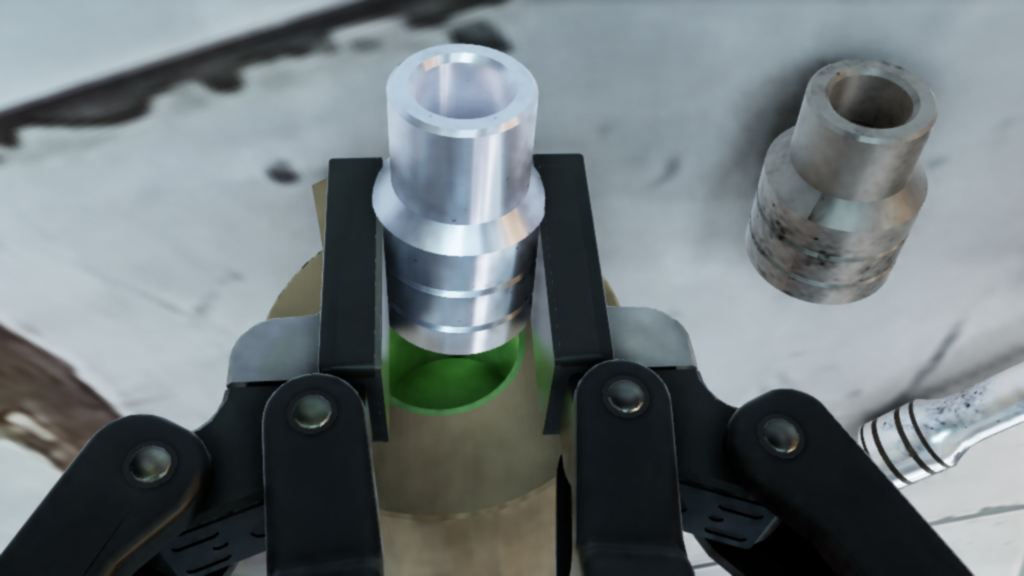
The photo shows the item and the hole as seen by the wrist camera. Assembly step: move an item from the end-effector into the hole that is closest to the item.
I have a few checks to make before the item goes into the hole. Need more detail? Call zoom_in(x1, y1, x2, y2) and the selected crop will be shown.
zoom_in(320, 0, 770, 450)
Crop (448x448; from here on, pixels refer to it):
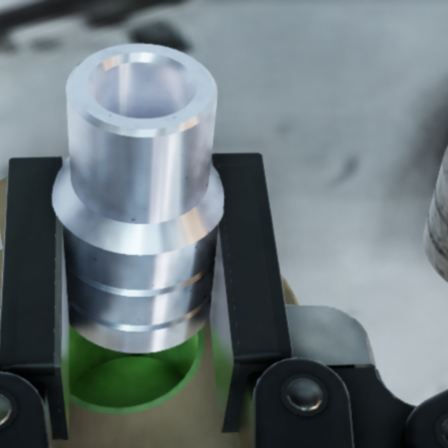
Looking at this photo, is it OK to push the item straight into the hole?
Not yet. Tilt the item's rear end 5 degrees left and 3 degrees towards the camera, pivoting on its leading end. Move the item 3.6 mm left. Then slide it straight in.
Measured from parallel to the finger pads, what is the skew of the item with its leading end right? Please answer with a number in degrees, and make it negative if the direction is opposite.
0
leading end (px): [137, 293]
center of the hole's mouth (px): [121, 341]
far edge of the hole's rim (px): [114, 282]
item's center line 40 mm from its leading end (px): [141, 97]
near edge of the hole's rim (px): [129, 407]
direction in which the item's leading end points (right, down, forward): [-0.06, 0.66, 0.75]
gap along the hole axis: 12.6 mm
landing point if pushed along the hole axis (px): [142, 336]
